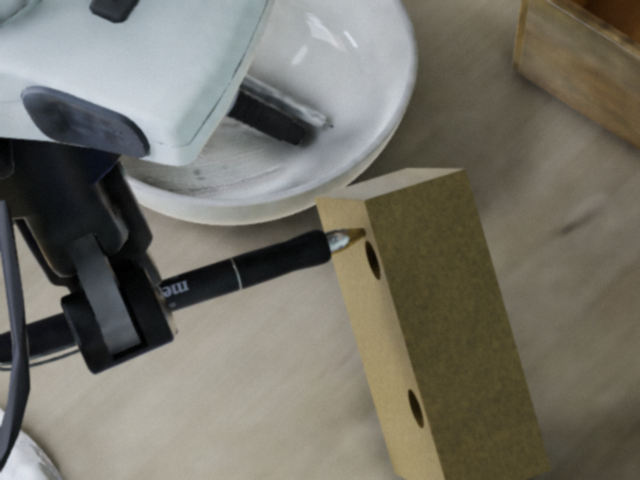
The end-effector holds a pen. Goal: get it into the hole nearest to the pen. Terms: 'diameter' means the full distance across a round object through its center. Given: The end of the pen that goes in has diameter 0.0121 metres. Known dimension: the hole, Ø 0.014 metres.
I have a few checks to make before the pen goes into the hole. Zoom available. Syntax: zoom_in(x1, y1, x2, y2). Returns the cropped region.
zoom_in(260, 150, 420, 310)
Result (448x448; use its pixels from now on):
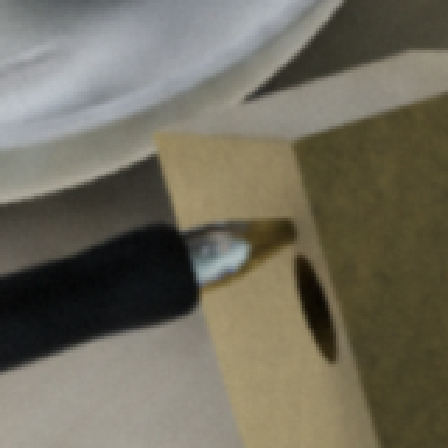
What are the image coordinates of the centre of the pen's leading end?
(293, 229)
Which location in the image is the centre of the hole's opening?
(315, 308)
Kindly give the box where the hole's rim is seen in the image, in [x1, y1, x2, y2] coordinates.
[294, 253, 337, 364]
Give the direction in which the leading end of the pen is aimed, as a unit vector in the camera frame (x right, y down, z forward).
[0.93, -0.30, 0.19]
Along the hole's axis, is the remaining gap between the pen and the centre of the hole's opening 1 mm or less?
Yes
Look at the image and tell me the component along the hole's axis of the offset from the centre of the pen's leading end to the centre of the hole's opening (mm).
0.2 mm
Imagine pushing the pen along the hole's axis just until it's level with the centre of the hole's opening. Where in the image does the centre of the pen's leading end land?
(294, 228)
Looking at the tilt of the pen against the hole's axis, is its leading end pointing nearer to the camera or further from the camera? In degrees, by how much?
Nearer, 0.9°
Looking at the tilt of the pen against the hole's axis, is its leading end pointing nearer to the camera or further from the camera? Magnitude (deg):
Nearer, 0.9°
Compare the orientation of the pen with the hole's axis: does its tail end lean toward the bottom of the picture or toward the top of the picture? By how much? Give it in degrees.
Down, 0.5°
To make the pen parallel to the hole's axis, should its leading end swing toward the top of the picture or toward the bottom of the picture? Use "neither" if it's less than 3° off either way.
neither
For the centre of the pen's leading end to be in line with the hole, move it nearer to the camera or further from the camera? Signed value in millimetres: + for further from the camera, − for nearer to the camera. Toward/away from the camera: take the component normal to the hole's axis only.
2.3
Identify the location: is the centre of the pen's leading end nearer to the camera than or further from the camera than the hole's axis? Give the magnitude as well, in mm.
Nearer, 2.3 mm
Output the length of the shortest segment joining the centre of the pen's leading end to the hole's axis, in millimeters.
10.2 mm
